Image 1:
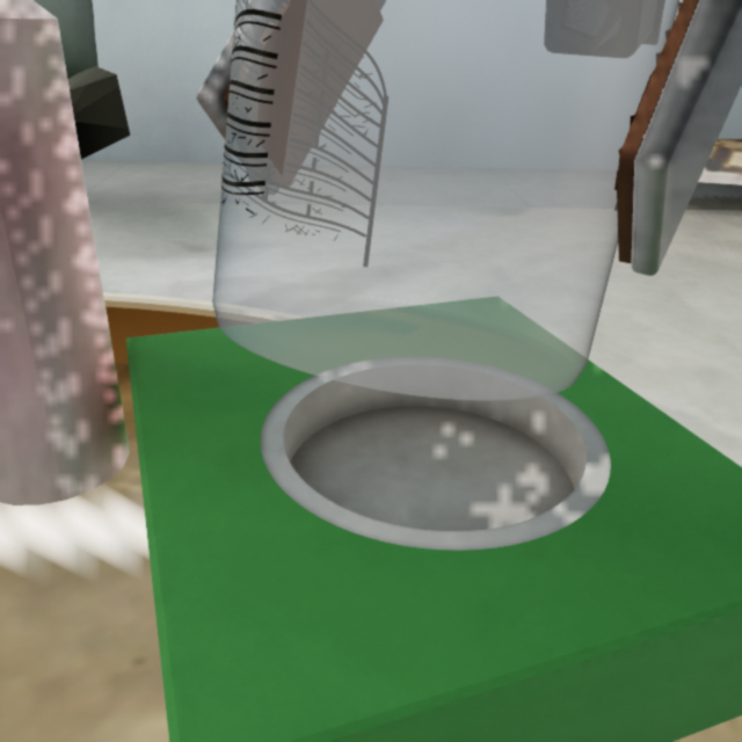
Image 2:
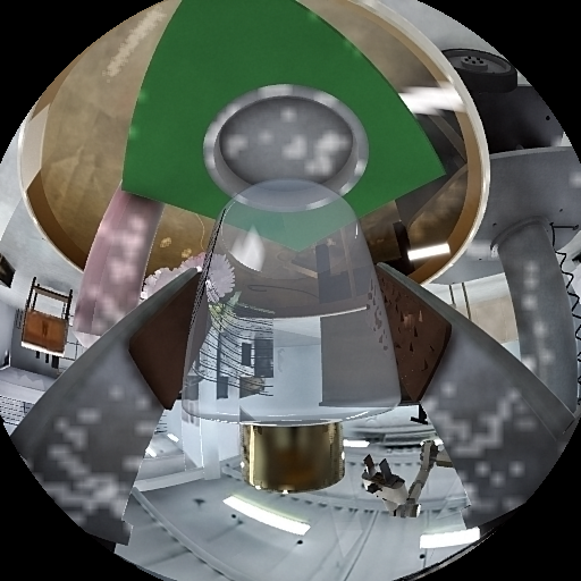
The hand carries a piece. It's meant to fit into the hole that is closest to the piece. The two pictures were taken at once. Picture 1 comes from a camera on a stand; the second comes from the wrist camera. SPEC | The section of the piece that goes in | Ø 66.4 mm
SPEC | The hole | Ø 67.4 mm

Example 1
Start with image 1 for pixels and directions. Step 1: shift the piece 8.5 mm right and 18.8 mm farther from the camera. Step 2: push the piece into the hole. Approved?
Not yet. Tilt the piece's back end 6° left and 10° closer to the camera, pivoting on its leading end. Then make that move, and guide it straight in.

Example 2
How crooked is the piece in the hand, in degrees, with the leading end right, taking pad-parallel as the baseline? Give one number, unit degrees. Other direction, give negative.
0
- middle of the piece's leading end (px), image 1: (396, 340)
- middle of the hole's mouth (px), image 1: (432, 431)
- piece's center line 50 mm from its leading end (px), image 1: (446, 43)
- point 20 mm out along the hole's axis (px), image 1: (439, 352)
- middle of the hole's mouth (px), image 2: (285, 161)
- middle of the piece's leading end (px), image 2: (287, 238)
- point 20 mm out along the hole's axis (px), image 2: (285, 190)
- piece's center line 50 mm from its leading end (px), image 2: (289, 346)
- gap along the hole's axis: 30.8 mm
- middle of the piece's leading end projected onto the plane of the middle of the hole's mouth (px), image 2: (287, 191)
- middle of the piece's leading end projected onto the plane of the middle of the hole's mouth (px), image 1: (389, 478)

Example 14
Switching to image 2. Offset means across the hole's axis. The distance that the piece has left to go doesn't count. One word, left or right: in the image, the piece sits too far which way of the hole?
right
